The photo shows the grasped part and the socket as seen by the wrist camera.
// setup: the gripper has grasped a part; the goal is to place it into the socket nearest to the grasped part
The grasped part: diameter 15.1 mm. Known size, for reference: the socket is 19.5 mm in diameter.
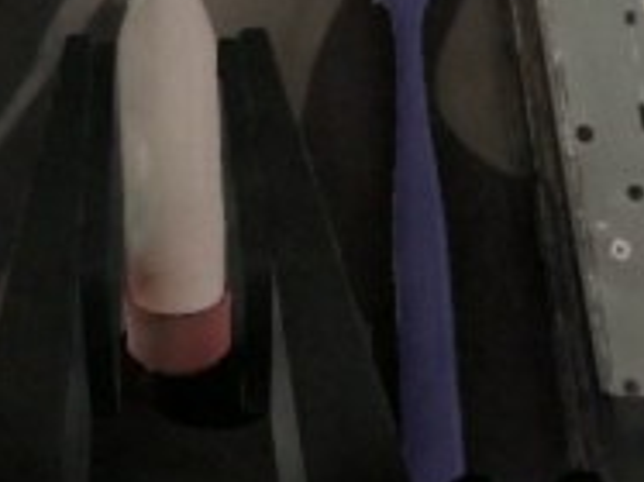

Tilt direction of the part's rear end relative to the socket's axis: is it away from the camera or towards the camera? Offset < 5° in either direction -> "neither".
away
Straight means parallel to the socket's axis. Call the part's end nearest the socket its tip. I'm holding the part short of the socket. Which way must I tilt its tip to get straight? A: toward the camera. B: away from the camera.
B
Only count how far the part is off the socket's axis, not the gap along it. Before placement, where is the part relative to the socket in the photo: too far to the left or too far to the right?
It's too far to the left.
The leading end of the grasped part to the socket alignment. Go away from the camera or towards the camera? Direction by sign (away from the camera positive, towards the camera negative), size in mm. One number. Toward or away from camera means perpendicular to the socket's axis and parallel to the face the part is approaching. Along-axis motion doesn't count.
-4.8
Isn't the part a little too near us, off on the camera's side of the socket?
No
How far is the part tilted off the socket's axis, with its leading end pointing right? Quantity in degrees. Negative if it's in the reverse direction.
1
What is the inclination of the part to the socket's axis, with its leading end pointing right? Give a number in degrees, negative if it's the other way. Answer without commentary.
1
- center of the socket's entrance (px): (211, 378)
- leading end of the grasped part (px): (179, 351)
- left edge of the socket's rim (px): (141, 378)
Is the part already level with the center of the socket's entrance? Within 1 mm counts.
yes
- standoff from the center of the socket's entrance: 0.7 mm
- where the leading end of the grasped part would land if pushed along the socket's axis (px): (179, 356)
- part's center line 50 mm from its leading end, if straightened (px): (173, 19)
